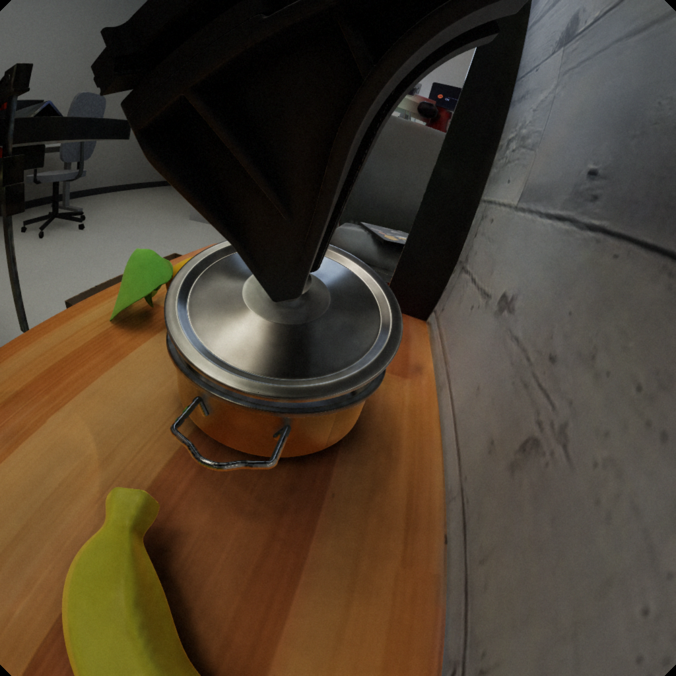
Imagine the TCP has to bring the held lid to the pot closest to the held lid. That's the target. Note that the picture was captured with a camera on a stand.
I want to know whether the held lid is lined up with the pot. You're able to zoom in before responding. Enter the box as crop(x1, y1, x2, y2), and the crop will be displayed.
crop(90, 140, 490, 540)
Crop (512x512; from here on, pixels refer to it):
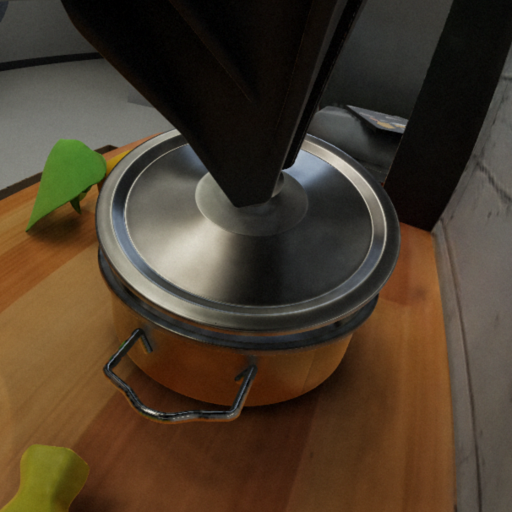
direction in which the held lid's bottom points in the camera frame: [-0.21, 0.67, 0.71]
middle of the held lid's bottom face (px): [251, 204]
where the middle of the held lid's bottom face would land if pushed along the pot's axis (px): [242, 251]
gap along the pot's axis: 18 mm
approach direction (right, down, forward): [-0.24, 0.85, 0.47]
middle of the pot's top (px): [242, 248]

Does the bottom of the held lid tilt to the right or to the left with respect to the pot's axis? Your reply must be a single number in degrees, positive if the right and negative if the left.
+2

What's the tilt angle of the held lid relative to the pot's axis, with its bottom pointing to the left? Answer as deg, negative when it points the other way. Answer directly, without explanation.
-2

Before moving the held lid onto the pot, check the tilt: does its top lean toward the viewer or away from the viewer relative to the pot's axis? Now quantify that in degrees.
toward, 17°

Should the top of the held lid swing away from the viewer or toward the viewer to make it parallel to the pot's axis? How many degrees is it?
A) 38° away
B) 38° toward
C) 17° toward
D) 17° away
D
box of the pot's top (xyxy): [97, 190, 380, 349]
